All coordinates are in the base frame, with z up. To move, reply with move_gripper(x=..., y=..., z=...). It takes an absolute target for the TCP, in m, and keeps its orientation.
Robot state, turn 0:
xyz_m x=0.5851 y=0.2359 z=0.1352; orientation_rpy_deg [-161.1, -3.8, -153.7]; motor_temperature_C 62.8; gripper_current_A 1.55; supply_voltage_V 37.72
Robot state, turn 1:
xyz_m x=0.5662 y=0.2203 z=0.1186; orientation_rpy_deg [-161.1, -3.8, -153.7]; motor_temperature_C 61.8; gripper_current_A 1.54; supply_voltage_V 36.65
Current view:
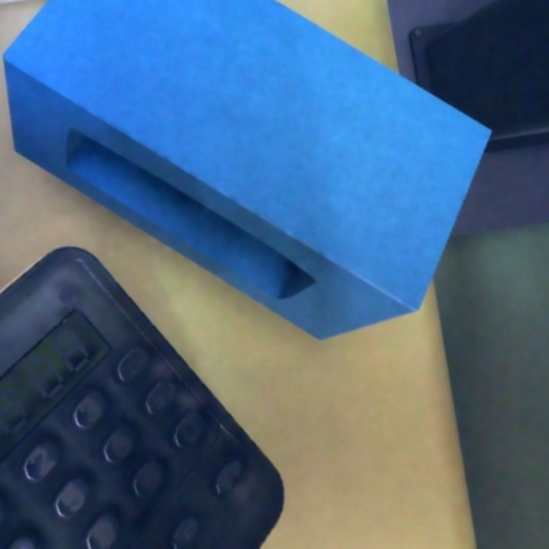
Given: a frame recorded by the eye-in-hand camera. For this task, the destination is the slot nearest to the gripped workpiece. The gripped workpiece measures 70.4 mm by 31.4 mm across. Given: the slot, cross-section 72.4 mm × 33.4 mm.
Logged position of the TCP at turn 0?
x=0.5851 y=0.2359 z=0.1352

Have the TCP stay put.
move_gripper(x=0.5662, y=0.2203, z=0.1186)

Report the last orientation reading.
[-161.1, -3.8, -153.7]
